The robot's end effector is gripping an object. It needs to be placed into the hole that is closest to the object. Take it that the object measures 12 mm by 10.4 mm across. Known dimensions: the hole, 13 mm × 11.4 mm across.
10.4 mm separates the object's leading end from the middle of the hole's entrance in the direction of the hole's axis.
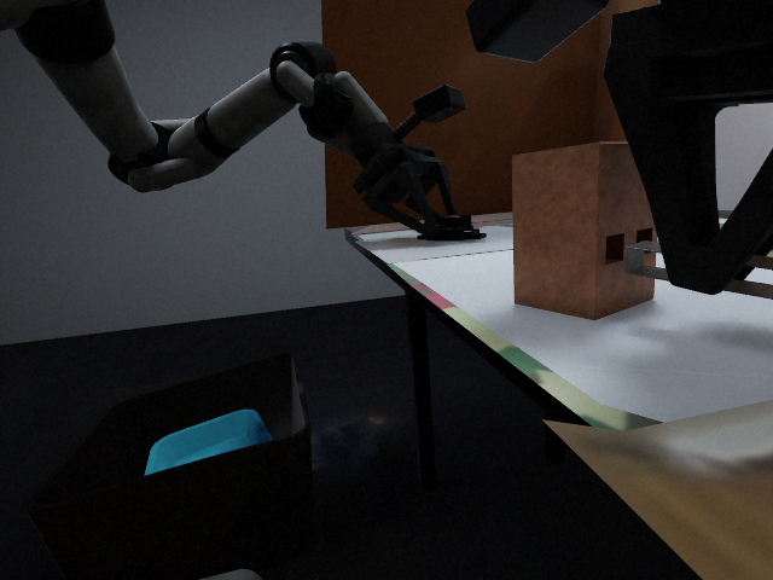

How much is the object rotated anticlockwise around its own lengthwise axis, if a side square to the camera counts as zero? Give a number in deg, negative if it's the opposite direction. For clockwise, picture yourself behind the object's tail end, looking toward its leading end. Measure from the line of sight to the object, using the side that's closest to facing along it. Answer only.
17
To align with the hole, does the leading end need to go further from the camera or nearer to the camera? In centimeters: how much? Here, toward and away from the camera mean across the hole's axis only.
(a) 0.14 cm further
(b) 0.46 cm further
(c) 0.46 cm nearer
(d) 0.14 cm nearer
b
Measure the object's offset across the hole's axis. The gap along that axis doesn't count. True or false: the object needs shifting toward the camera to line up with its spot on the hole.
False
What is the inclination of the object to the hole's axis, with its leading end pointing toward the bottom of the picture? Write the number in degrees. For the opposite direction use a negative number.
-4
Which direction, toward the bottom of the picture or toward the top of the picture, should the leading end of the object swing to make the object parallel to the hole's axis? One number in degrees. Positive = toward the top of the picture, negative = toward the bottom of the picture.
-4
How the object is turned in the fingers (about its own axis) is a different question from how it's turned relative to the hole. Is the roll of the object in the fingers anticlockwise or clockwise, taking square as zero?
Anticlockwise
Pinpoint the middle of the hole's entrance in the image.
x=615, y=248
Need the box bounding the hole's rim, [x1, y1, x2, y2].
[605, 233, 624, 265]
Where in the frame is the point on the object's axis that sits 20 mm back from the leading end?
x=692, y=265
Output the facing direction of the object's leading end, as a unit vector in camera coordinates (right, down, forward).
[-0.55, -0.21, 0.81]
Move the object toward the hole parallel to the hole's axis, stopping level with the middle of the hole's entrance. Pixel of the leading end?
x=607, y=254
